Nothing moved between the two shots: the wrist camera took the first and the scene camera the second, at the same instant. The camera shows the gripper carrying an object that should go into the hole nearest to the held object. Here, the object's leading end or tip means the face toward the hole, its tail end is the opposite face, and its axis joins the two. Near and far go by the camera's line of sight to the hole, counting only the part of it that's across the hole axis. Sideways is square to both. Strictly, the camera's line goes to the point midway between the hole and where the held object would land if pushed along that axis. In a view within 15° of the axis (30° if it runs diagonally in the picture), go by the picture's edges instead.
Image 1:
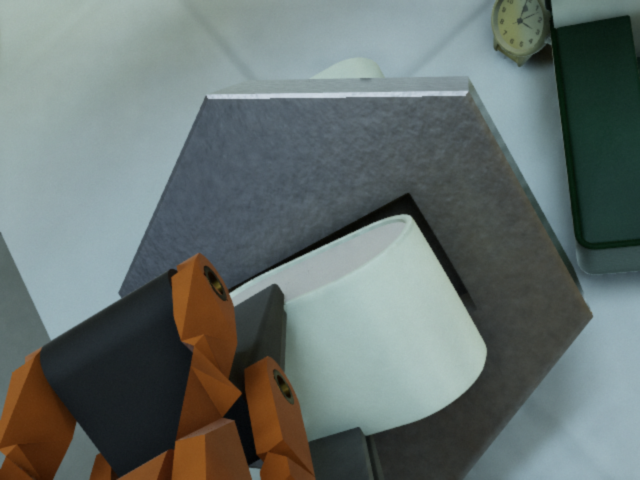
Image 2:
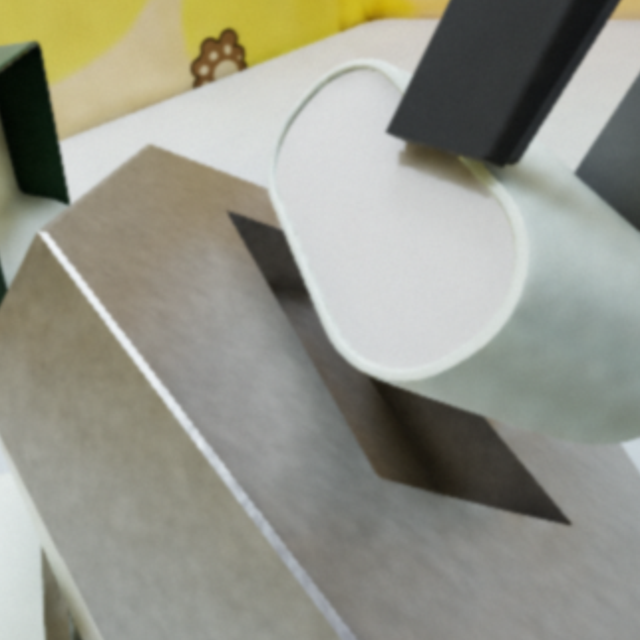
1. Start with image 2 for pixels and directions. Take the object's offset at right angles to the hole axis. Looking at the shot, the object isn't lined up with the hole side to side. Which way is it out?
Left
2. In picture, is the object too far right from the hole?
No
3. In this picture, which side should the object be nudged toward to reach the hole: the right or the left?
It should be nudged toward the right.
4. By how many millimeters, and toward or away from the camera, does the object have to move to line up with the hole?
4 mm toward the camera.
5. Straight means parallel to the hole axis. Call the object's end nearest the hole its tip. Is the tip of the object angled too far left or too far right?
Too far left
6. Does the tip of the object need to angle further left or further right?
Further right
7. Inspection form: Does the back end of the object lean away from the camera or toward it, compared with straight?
The back end leans 5.3° toward the camera.
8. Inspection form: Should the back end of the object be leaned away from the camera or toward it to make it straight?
The back end should be leaned 5.3° away from the camera.
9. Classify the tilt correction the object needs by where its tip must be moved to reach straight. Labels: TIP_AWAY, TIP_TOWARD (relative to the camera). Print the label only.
TIP_TOWARD
